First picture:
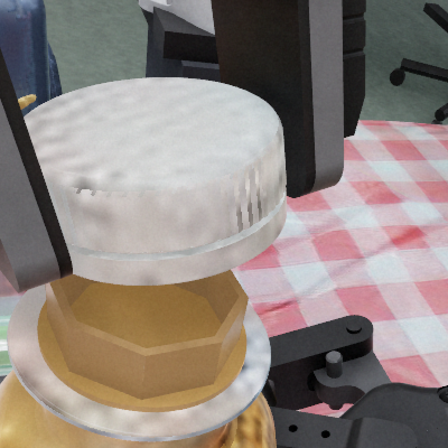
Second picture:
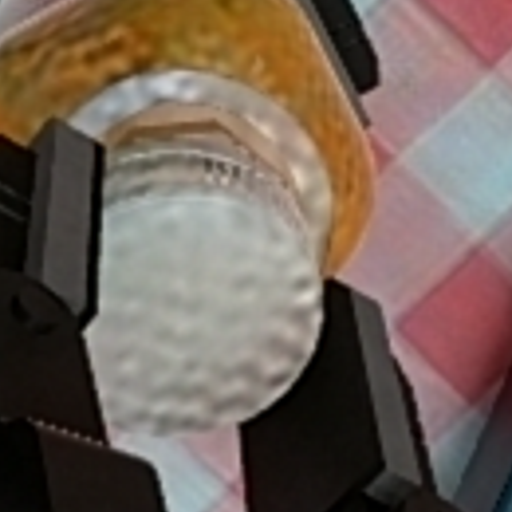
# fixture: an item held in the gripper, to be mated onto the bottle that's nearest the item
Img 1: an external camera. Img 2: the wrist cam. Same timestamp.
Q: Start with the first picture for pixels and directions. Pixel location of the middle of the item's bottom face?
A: [163, 216]
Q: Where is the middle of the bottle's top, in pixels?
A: [150, 284]
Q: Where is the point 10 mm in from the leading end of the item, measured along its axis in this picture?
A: [151, 147]
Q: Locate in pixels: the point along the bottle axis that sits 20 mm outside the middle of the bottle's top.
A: [159, 165]
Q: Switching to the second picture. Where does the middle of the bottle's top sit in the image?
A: [187, 242]
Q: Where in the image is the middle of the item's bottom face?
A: [167, 265]
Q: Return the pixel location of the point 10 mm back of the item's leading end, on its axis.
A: [174, 306]
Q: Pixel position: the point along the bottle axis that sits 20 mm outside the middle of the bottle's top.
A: [199, 283]
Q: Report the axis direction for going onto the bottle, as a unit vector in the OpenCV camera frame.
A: [-0.06, -0.26, 0.96]
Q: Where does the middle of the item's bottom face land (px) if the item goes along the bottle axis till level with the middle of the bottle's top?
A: [163, 244]
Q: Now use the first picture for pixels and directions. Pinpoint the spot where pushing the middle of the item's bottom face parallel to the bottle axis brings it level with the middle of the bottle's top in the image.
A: [158, 273]
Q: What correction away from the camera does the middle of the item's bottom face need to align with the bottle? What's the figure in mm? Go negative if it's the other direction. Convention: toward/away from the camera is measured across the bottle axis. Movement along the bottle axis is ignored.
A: -3.0
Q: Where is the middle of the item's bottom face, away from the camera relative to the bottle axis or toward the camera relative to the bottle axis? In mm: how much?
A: 3.0 mm away
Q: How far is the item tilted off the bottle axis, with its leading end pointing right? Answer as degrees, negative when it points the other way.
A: 13
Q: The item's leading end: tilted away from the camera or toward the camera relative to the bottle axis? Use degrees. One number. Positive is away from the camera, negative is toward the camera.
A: -6
